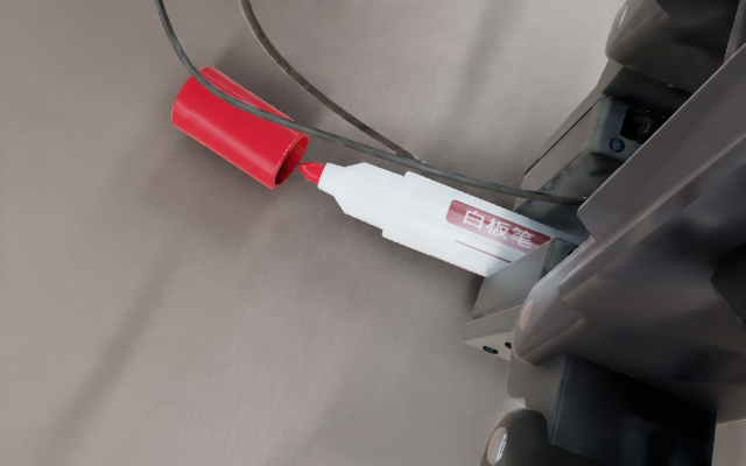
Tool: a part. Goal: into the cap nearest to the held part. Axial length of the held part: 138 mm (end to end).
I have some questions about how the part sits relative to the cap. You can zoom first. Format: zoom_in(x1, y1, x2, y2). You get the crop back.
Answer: zoom_in(180, 80, 390, 290)
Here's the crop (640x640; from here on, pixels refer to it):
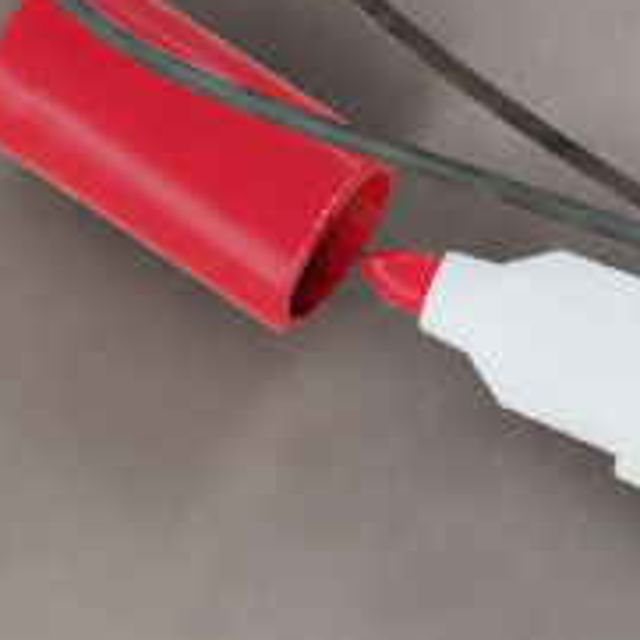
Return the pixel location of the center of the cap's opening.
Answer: x=340, y=245
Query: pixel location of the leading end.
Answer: x=364, y=261
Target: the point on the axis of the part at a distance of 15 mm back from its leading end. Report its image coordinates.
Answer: x=543, y=332
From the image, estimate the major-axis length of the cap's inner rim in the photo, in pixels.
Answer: 175
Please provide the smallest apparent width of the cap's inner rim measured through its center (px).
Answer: 40
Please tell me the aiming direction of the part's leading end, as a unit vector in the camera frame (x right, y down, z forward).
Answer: [-0.93, -0.37, 0.03]
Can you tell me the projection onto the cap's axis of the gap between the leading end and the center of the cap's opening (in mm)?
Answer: 2.7
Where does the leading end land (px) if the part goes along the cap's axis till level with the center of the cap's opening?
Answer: x=335, y=242
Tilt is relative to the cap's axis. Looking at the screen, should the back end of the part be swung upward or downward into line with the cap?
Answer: downward
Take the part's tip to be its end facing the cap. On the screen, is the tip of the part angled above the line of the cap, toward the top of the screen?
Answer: No
